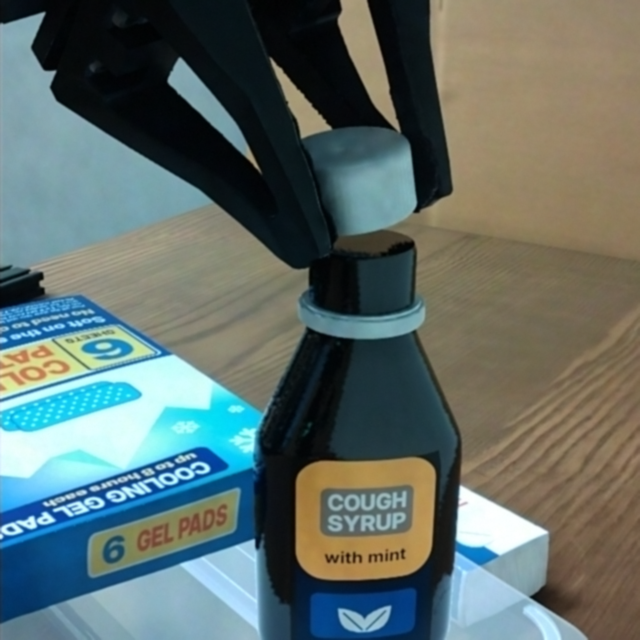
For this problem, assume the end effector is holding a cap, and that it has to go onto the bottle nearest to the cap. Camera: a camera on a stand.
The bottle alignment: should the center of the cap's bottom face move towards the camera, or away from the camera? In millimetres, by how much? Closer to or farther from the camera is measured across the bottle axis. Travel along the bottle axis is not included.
towards, 4 mm

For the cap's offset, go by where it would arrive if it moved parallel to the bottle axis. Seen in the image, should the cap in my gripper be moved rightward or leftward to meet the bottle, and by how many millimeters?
Rightward, 3 mm

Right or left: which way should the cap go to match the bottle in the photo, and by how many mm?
Right, 3 mm

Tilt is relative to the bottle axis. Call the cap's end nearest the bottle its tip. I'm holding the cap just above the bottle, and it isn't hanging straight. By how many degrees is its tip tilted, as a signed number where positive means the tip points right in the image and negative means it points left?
8°

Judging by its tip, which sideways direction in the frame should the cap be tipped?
Left

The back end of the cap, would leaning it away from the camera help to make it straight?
Yes

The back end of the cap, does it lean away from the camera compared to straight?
No
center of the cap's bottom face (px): [351, 209]
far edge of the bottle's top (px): [363, 227]
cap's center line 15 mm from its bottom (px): [343, 148]
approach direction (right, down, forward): [-0.01, 0.94, 0.34]
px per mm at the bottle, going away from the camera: 1.2
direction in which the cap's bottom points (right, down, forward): [0.13, 0.88, 0.45]
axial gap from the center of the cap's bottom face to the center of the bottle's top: 6 mm
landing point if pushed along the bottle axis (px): [350, 236]
